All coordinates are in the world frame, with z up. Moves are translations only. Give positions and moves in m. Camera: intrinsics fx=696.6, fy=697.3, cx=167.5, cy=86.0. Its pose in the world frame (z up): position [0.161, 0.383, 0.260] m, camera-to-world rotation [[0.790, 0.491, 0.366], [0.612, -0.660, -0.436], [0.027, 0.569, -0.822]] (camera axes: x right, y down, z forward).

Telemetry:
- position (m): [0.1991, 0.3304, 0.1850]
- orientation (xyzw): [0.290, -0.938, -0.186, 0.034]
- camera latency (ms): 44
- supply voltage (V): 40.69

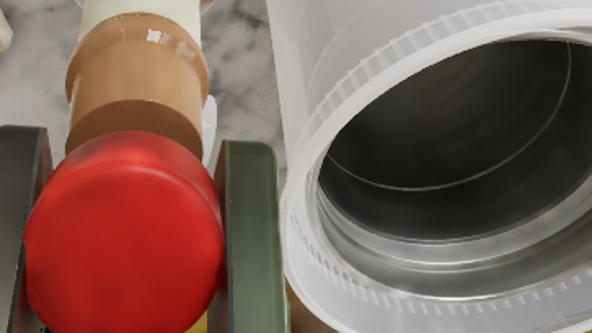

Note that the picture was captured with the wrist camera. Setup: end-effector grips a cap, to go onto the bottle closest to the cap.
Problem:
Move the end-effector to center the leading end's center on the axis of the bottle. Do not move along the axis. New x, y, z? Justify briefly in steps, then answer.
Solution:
Now at [0.1991, 0.3304, 0.1850]
Move by [0.0038, -0.0043, 0.0000]
x: 0.1991 + 0.0038 = 0.2029
y: 0.3304 - 0.0043 = 0.3261
z: 0.1850 + 0.0000 = 0.1850
=> [0.2029, 0.3261, 0.1850]
